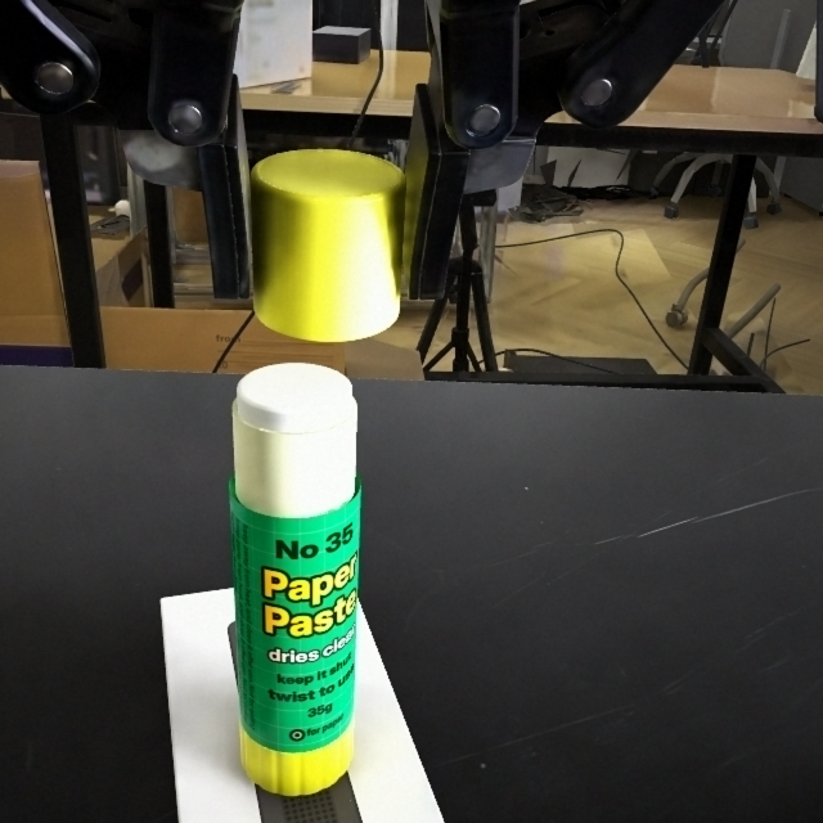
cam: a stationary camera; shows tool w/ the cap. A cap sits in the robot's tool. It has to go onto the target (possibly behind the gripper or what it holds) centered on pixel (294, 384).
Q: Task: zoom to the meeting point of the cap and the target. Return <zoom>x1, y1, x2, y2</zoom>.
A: <zoom>110, 160, 540, 590</zoom>
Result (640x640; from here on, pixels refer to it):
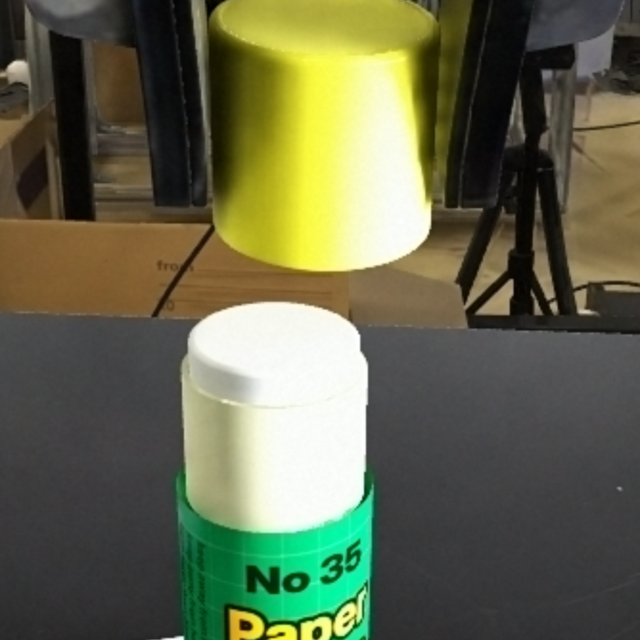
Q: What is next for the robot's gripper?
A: Swing the cap's tail end 7° to the far side, pivoting on its leading end. Shift the cap 6.7 mm left and 1.7 mm to the near side. Then guide it straight on.
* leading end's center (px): x=322, y=219
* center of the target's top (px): x=274, y=334
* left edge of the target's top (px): x=187, y=334
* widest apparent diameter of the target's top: 174 px
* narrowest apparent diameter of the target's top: 73 px
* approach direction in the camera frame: [-0.05, 0.89, 0.45]
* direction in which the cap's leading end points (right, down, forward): [-0.07, 0.83, 0.55]
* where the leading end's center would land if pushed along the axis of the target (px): x=321, y=330
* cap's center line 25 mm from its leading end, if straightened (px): x=324, y=41
